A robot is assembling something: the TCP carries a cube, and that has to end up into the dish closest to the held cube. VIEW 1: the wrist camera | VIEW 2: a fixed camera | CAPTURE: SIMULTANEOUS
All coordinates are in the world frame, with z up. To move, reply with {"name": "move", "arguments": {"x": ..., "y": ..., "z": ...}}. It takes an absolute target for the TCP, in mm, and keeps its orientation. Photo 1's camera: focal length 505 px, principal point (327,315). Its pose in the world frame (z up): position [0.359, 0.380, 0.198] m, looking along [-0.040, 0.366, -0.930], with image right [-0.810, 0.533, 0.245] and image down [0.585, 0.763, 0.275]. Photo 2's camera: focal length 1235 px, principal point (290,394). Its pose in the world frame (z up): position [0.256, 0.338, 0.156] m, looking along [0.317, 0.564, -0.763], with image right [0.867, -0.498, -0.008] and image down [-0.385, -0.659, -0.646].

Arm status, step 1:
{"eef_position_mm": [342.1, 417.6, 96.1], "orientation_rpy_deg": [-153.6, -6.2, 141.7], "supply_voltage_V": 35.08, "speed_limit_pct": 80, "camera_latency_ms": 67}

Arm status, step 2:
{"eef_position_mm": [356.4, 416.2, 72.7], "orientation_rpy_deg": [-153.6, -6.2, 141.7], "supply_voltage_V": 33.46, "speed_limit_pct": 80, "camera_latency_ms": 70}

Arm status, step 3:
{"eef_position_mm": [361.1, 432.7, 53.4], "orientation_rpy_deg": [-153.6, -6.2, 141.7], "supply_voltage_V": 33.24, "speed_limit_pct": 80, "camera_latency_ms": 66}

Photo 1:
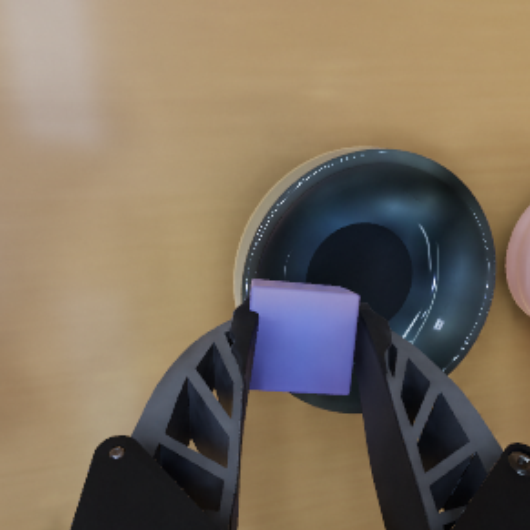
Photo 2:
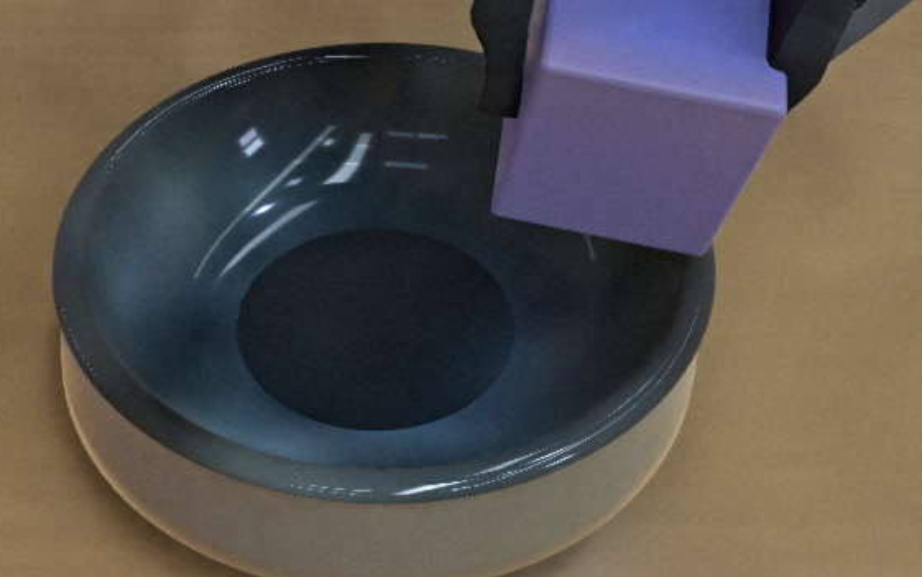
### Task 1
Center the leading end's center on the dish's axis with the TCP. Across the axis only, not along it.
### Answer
{"name": "move", "arguments": {"x": 330.3, "y": 443.1, "z": 53.4}}
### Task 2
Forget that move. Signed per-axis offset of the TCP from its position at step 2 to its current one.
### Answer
[4.7, 16.5, -19.3]
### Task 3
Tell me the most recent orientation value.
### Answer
[-153.6, -6.2, 141.7]
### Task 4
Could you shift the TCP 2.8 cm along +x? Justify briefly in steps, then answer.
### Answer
Now at [361.1, 432.7, 53.4]
Move by [28.0, 0.0, 0.0]
x: 361.1 + 28.0 = 389.1
y: 432.7 + 0.0 = 432.7
z: 53.4 + 0.0 = 53.4
Answer: {"name": "move", "arguments": {"x": 389.1, "y": 432.7, "z": 53.4}}
